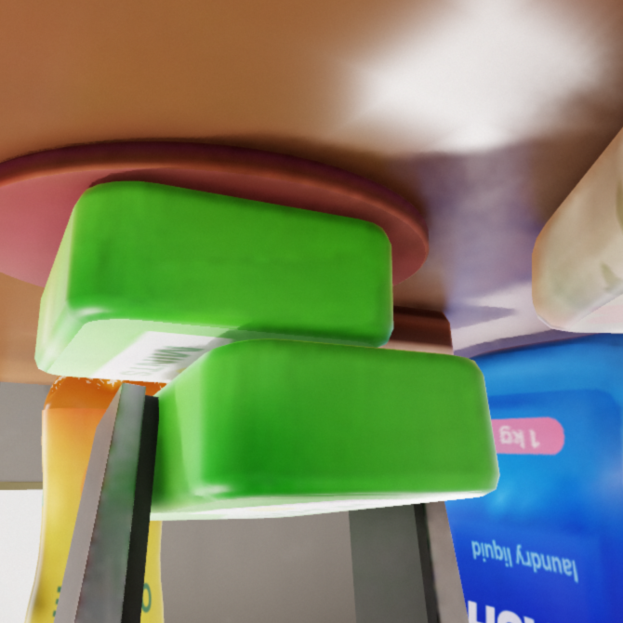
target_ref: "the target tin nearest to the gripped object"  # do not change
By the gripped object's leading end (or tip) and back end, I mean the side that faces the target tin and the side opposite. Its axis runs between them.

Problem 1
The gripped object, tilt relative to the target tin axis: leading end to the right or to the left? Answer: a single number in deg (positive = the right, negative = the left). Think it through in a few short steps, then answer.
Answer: Leading end at (262, 400)
20 mm back along its center line: (266, 502)
If it were straight, that would be at (259, 502)
The difference has a component of 5.4 px to the right
At about 5.07 px/mm, that's 5.4 / 5.07 = 1.1 mm
Its back end leans asin(1.1 / 20) = 3° that way, so its leading end points to the left
So: -3

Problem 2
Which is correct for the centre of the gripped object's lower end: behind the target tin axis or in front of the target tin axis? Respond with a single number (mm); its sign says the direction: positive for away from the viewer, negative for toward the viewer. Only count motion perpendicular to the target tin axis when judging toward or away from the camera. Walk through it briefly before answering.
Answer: Leading end at (262, 400), target tin at (181, 363)
Gap along the axis ≈ 6.5 mm
Pushed straight on, it lands at (263, 368)
Its miss has a component of 2.9 px away from the viewer
Scale that way ≈ 0.63 px/mm
Offset = 2.9 / 0.63 = 4.6 mm
So: 4.6

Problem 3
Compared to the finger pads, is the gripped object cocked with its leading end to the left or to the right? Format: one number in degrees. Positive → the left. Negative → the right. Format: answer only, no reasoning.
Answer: 7

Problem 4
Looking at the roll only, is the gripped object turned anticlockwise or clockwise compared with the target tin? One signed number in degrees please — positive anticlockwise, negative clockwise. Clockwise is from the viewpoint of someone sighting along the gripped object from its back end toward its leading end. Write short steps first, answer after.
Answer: Across its leading end, its midline runs from (147, 394) to (362, 405)
Matched to the target tin, that would run from (147, 394) to (363, 405)
So it's rolled about 1° clockwise
So: -1

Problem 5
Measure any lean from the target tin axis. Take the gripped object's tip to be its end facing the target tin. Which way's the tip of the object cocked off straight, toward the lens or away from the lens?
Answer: Away

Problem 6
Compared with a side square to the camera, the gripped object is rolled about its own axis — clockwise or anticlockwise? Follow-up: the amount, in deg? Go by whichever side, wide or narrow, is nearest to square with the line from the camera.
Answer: 24° clockwise
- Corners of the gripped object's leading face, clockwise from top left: (105, 430), (225, 328), (503, 354), (280, 435)
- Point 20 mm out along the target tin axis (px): (176, 466)
